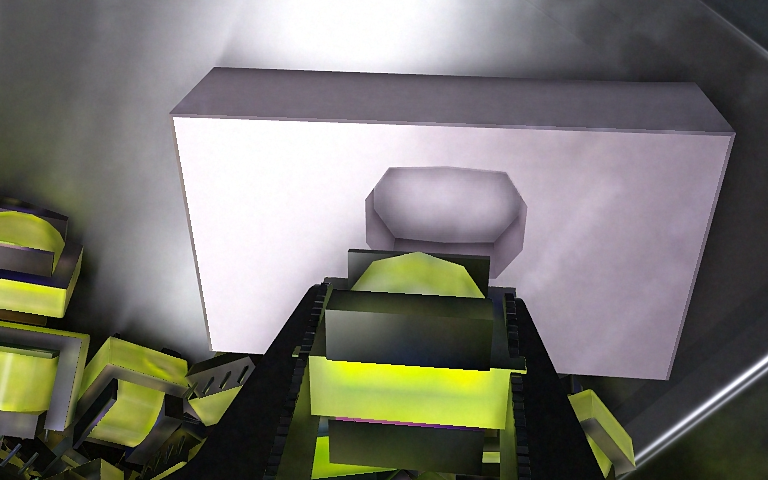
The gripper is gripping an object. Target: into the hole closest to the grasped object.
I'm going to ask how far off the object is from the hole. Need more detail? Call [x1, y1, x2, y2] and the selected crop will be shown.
[150, 10, 620, 480]
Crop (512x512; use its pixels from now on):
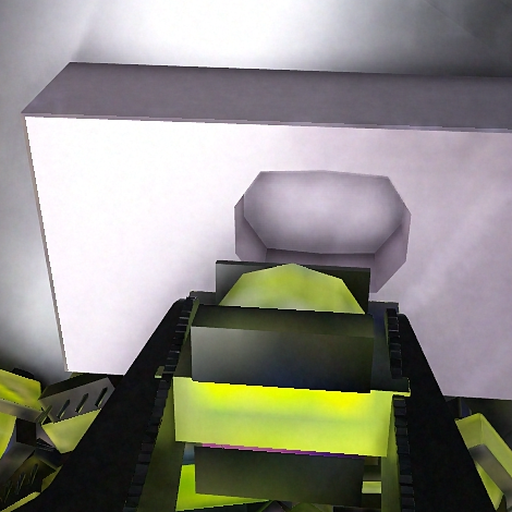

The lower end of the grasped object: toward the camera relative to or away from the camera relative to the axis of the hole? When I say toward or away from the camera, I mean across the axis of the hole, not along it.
toward

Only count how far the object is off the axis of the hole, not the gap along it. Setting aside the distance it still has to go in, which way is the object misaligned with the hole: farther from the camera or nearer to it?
Nearer

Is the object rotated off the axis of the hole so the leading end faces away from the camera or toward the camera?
away

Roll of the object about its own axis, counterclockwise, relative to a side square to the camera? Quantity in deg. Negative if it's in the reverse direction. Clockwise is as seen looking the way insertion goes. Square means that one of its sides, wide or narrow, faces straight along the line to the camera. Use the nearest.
+5

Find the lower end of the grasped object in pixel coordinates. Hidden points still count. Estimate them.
(292, 324)

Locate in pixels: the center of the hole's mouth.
(320, 234)

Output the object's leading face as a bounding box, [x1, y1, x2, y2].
[190, 290, 398, 358]

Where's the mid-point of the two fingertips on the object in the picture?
(290, 309)

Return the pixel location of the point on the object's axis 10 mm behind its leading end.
(286, 369)

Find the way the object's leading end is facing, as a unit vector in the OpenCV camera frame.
[0.11, -0.39, 0.91]

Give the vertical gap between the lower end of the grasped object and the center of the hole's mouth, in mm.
24

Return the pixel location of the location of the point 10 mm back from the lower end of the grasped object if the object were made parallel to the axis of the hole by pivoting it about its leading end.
(286, 380)

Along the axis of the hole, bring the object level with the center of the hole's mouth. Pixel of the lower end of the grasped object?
(302, 223)

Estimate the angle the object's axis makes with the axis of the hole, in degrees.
8
